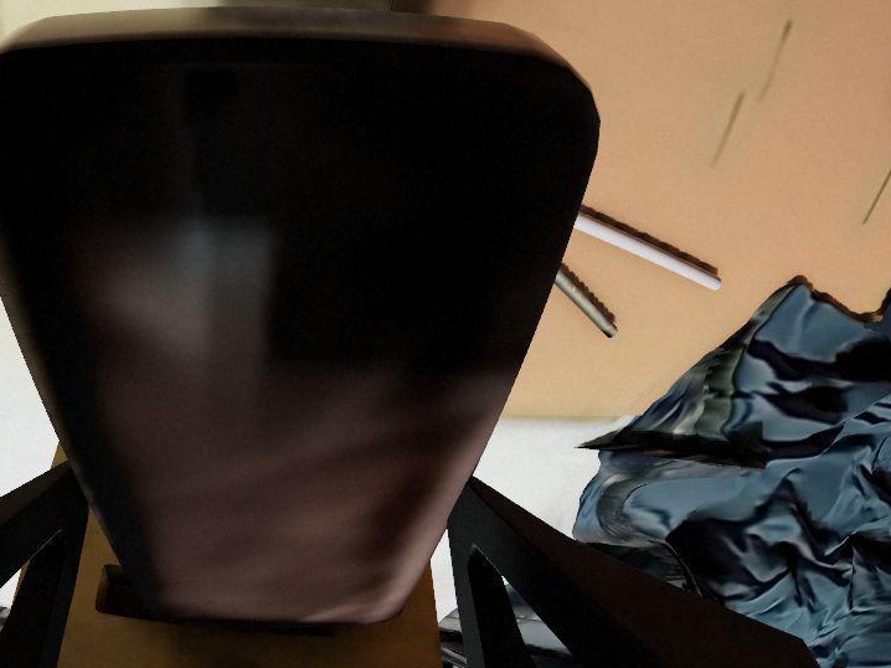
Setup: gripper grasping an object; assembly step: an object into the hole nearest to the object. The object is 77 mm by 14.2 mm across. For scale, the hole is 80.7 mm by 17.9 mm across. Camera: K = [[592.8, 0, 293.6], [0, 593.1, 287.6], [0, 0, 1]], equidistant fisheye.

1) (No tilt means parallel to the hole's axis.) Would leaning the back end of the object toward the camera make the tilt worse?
Yes

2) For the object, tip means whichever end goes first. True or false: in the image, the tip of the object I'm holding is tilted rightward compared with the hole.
True

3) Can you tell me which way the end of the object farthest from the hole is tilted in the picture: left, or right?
Left

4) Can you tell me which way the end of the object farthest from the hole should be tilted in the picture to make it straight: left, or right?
Right

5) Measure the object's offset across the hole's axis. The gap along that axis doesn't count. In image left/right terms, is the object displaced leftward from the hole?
No

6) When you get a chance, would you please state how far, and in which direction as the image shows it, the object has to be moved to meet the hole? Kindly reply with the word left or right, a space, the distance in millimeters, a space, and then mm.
left 16.1 mm

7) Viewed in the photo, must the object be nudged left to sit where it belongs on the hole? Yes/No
Yes
